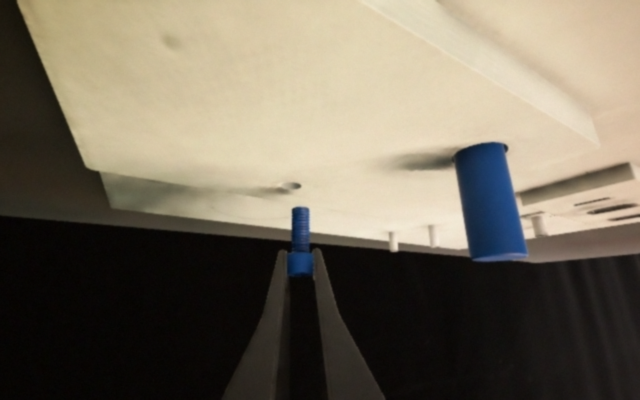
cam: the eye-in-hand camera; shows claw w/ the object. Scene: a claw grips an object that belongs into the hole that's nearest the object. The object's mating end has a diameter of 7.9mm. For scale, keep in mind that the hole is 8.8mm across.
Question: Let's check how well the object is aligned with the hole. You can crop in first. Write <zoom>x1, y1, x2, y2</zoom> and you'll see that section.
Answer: <zoom>220, 160, 350, 290</zoom>
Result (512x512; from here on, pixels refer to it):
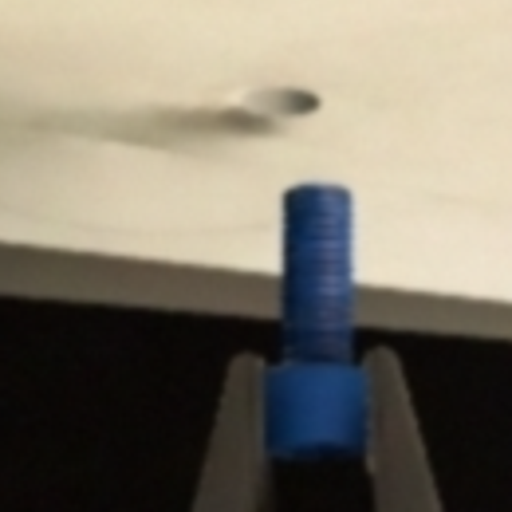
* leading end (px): (318, 195)
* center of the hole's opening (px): (280, 103)
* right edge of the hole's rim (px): (320, 104)
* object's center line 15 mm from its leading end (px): (317, 328)
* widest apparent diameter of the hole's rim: 80 px
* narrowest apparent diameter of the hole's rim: 29 px
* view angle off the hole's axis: 69 deg
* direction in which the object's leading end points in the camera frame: [-0.02, -0.93, 0.36]
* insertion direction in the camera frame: [0.00, -0.95, 0.32]
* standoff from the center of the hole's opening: 10.0 mm
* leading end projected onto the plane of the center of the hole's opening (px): (319, 111)
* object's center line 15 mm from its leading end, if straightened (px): (315, 329)
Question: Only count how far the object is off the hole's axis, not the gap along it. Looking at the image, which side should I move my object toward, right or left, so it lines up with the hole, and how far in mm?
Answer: Left, 4.5 mm
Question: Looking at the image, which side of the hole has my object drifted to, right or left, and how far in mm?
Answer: Right, 4.5 mm
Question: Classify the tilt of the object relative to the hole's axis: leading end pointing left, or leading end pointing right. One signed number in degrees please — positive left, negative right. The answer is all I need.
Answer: 0
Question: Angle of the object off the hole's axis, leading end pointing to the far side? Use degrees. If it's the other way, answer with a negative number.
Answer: 3
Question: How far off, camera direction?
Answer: 2.2 mm too far from the camera.
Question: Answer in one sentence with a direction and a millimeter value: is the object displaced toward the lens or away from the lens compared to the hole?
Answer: It is displaced 2.2 mm away from the lens.
